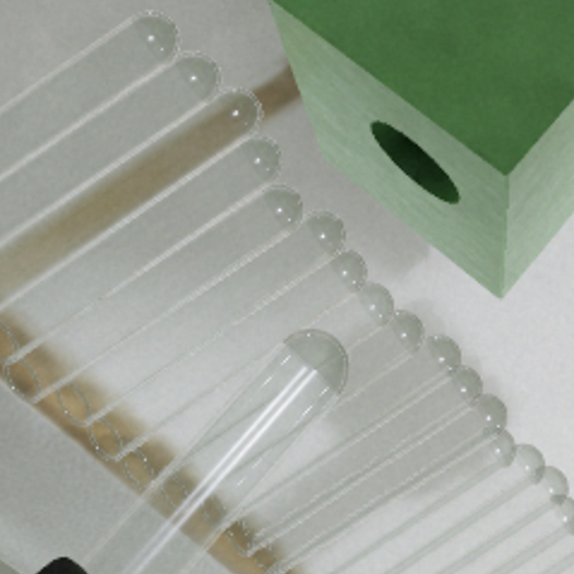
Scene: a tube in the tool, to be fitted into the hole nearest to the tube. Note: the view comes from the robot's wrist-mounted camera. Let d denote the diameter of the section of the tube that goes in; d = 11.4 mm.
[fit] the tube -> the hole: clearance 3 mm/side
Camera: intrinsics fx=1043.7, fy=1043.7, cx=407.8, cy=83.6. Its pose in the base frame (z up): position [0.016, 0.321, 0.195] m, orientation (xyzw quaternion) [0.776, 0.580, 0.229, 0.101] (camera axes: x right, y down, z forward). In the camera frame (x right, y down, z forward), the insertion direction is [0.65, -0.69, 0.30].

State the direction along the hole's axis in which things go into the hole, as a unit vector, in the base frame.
[-0.30, 0.86, -0.40]
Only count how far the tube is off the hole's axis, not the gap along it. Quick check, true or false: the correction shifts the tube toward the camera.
True
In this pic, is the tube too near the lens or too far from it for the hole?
Too far
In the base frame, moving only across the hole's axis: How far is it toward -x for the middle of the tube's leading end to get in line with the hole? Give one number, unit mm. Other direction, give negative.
9.7
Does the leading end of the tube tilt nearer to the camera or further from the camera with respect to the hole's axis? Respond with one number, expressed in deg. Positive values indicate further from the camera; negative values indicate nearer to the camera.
0
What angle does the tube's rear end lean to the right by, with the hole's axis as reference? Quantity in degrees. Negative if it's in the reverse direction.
0
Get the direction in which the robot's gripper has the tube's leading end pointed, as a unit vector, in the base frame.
[-0.30, 0.87, -0.40]
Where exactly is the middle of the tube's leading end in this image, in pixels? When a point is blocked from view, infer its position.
[337, 338]
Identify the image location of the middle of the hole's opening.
[414, 163]
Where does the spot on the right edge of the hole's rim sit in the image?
[459, 203]
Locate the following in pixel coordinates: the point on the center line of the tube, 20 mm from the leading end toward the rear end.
[239, 449]
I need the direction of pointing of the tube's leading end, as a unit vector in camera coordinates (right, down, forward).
[0.66, -0.69, 0.31]
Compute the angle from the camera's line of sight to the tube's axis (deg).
85
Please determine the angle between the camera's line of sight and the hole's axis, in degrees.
75
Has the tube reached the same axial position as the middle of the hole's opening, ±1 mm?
No
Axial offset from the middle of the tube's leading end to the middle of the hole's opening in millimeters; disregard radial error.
25.4 mm
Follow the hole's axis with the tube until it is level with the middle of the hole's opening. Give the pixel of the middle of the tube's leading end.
[451, 208]
